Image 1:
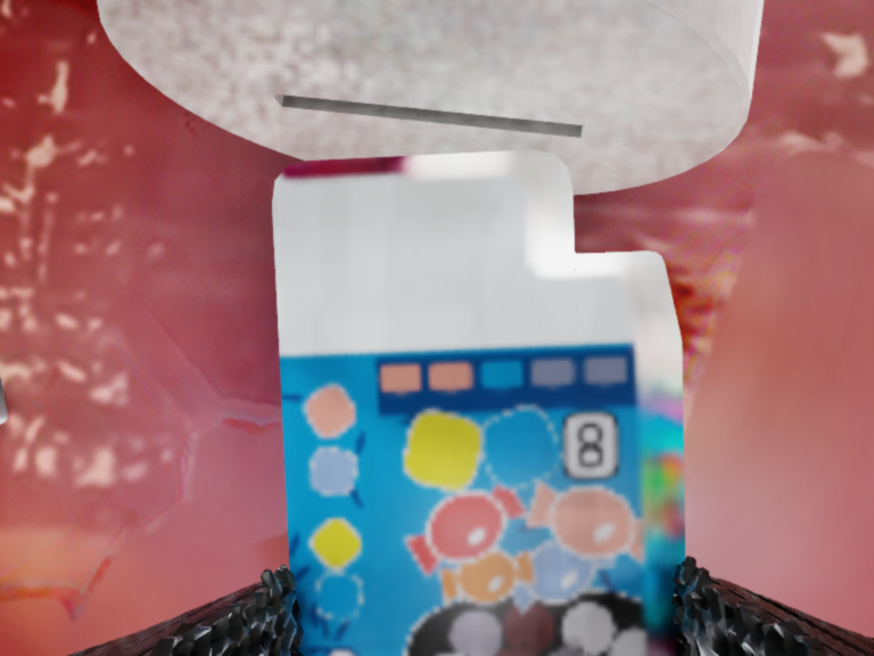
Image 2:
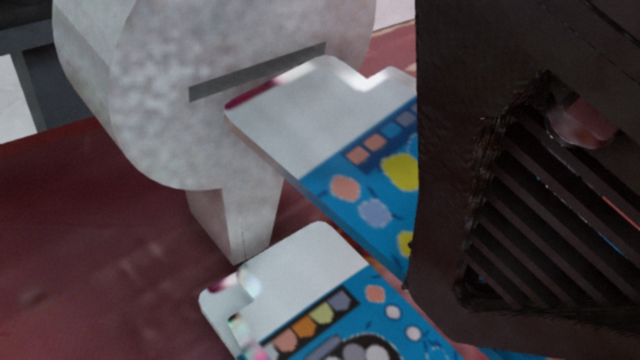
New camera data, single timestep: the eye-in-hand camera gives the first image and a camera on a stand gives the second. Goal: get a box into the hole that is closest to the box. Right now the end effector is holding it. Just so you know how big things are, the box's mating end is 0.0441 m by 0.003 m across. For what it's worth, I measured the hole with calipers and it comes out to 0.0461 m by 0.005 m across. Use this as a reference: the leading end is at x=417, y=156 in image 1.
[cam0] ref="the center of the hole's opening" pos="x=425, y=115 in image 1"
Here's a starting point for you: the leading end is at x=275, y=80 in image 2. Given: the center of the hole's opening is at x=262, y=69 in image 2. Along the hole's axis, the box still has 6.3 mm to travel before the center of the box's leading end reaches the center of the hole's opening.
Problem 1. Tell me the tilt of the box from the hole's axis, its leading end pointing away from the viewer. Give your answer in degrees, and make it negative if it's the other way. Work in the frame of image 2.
-11.9
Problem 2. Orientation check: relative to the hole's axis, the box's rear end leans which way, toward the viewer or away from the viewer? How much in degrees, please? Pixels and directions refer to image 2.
Away, 11.9 deg
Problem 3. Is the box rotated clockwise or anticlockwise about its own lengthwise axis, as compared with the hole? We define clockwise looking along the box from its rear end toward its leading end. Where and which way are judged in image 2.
Clockwise
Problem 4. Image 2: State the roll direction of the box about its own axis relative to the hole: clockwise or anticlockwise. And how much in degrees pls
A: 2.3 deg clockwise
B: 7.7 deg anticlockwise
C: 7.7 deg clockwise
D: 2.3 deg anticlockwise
A
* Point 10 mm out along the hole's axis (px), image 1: x=415, y=181
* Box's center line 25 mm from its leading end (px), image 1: x=424, y=325
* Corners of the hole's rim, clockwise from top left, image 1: x=270, y=93, x=584, y=125, x=580, y=137, x=282, y=106
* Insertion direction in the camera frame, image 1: [0.14, -0.99, 0.04]
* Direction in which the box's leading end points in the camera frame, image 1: [-0.04, -1.00, -0.07]
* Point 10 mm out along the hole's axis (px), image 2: x=283, y=88
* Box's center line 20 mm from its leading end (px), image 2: x=329, y=123
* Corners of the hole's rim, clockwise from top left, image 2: x=188, y=87, x=326, y=40, x=324, y=55, x=189, y=102
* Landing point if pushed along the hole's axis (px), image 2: x=262, y=69
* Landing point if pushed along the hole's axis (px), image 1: x=424, y=114
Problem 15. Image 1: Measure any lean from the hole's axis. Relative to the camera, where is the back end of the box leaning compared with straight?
Away from the camera
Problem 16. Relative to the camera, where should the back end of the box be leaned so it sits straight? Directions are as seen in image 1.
Toward the camera
